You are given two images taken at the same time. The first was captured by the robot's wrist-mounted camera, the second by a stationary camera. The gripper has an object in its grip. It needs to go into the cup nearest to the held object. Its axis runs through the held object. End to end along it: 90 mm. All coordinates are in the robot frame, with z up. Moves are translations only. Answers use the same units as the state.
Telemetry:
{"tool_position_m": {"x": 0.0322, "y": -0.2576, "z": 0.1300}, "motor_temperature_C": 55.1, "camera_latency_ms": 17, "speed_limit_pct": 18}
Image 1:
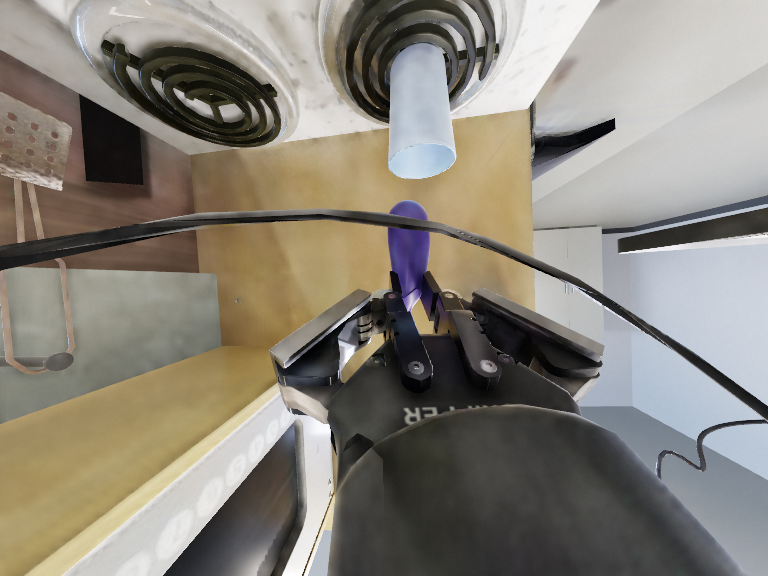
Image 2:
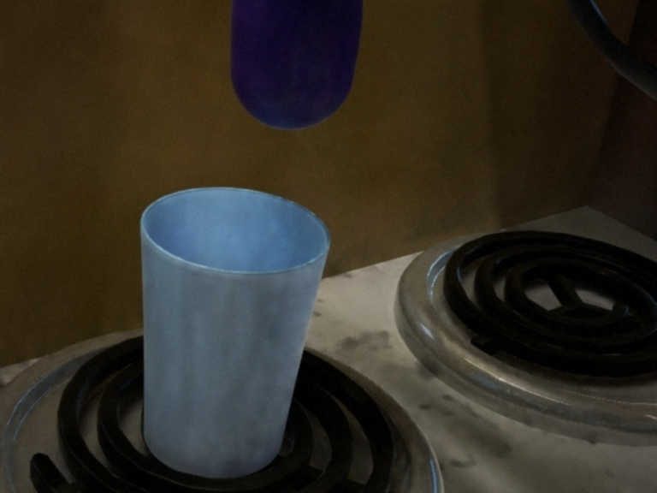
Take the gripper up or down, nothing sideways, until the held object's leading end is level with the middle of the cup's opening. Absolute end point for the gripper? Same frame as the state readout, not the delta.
{"x": 0.0322, "y": -0.2576, "z": 0.1042}

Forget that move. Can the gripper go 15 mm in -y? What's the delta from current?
{"x": 0.0000, "y": -0.0150, "z": 0.0000}

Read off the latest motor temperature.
55.1 C
